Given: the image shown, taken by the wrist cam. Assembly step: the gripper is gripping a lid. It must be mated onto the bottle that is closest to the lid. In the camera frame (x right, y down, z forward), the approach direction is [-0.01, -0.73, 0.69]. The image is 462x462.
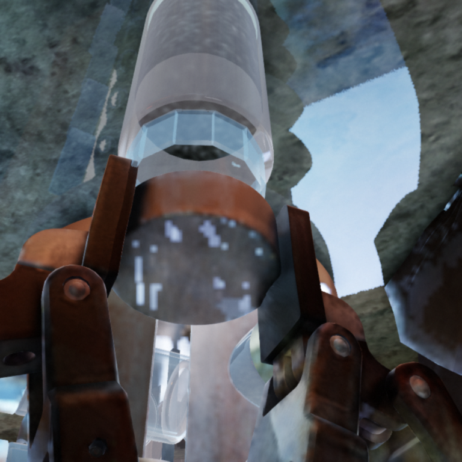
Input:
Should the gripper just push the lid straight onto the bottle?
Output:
No. Shift the lid 1 mm left and 10 mm toward the camera. Then guide it straight on.
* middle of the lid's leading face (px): (195, 231)
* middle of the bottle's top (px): (194, 197)
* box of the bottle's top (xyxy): [121, 139, 266, 245]
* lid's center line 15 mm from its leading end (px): (194, 275)
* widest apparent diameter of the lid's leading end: 163 px
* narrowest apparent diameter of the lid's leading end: 113 px
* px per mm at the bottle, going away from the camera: 2.9
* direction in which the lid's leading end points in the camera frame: [-0.02, -0.72, 0.70]
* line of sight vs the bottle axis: 43°
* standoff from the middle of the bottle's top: 3 mm
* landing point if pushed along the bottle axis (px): (196, 224)
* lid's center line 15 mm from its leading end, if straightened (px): (193, 276)
